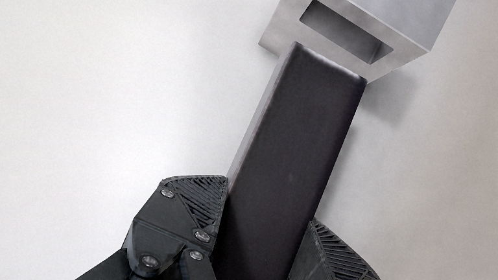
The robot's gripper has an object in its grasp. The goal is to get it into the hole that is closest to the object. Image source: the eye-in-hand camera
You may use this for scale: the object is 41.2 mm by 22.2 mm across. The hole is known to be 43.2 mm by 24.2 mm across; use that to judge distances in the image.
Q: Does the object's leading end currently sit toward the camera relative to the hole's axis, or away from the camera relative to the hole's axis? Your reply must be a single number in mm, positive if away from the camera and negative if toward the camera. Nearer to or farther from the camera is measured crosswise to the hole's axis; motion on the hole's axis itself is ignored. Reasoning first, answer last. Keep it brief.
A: Leading end at (323, 66), hole at (344, 34)
Gap along the axis ≈ 14.3 mm
Pushed straight in, it lands at (336, 43)
Its miss has a component of 11.4 px away from the camera
Scale that way ≈ 1.02 px/mm
Offset = 11.4 / 1.02 = 11.2 mm
Answer: 11.2
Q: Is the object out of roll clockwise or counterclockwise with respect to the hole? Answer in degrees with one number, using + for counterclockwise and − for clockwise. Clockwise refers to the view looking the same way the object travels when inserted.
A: -3
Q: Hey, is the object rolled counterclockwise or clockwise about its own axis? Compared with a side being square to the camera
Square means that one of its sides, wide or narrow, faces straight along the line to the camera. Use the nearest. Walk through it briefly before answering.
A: Across its leading end, its midline runs from (287, 47) to (358, 85)
Square to the camera, that would run from (285, 51) to (362, 81)
So it's rolled about 15° clockwise
Answer: clockwise
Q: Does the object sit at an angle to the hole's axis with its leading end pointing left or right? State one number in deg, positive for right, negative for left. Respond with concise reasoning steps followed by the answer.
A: Leading end at (323, 66)
50 mm back along its center line: (284, 157)
If it were straight, that would be at (275, 152)
The difference has a component of 10.2 px right
At about 2.1 px/mm, that's 10.2 / 2.1 = 4.9 mm
Its back end leans asin(4.9 / 50) = 6° that way, so its leading end points left
Answer: -6
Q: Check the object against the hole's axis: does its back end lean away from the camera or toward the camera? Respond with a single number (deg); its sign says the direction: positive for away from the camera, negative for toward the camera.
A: -1
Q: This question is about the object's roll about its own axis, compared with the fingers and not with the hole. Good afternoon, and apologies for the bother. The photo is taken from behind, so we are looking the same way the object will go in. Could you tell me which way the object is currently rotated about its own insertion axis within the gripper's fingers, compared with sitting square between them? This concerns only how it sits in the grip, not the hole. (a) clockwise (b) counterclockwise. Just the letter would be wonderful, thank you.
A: a
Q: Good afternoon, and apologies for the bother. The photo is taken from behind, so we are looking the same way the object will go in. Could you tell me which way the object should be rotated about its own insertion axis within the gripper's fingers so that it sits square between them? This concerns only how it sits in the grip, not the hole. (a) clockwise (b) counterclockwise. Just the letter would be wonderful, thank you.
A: b
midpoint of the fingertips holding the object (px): (257, 216)
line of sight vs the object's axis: 66°
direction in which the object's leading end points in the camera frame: [0.40, -0.90, 0.17]
